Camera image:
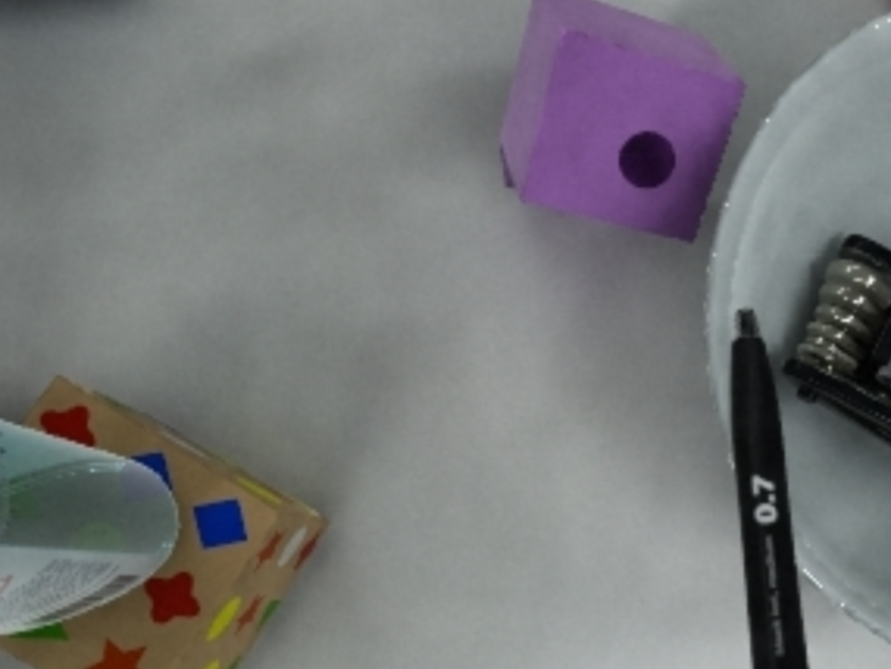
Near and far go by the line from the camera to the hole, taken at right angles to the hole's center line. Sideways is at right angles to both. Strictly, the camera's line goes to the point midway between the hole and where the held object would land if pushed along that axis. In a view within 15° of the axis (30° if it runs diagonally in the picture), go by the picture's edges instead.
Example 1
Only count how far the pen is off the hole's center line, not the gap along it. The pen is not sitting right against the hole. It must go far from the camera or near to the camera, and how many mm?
Near to the camera, by 3.9 mm.
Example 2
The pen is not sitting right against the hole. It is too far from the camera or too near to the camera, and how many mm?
Too far from the camera, by 3.9 mm.
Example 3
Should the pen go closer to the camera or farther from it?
Closer
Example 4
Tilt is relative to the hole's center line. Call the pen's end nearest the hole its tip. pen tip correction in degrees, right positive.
-21.5
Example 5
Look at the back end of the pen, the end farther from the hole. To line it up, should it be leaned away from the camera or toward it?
Toward it
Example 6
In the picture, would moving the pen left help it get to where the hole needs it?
Yes
